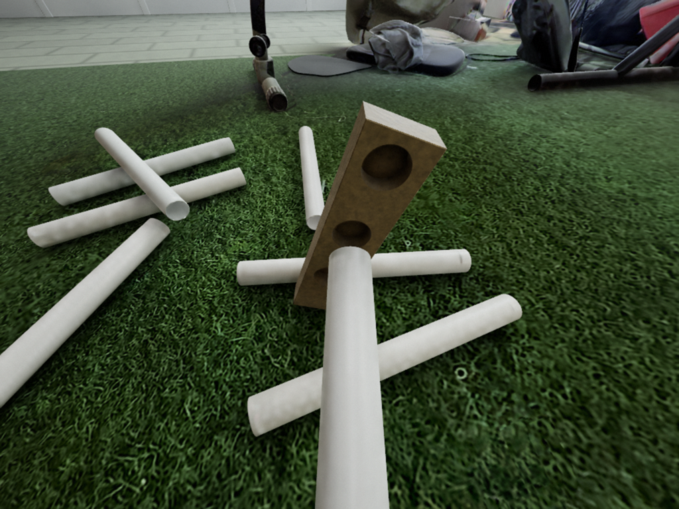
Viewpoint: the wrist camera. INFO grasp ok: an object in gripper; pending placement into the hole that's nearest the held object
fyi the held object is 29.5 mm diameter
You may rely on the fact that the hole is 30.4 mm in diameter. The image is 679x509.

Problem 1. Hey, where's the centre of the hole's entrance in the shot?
(351, 235)

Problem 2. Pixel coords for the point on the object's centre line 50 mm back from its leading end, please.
(350, 328)

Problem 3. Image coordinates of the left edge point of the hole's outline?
(331, 236)

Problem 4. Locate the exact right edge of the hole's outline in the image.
(371, 234)

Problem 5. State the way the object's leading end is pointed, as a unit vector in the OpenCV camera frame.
[0.02, -0.79, 0.61]

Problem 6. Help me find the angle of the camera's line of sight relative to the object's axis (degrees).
53°

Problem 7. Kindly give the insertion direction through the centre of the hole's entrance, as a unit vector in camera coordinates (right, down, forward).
[0.00, -0.76, 0.65]

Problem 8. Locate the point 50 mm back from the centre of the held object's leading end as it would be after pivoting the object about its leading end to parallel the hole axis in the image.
(351, 326)

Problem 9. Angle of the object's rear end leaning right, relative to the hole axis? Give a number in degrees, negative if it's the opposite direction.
-1

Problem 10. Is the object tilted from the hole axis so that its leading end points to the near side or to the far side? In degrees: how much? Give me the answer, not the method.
Near side, 3°

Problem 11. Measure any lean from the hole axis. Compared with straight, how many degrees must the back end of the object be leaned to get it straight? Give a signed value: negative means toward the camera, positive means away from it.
-3°

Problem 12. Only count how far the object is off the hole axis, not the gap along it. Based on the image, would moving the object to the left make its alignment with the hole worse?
Yes

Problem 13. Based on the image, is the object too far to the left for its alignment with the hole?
Yes

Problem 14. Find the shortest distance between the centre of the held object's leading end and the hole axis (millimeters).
1.9 mm
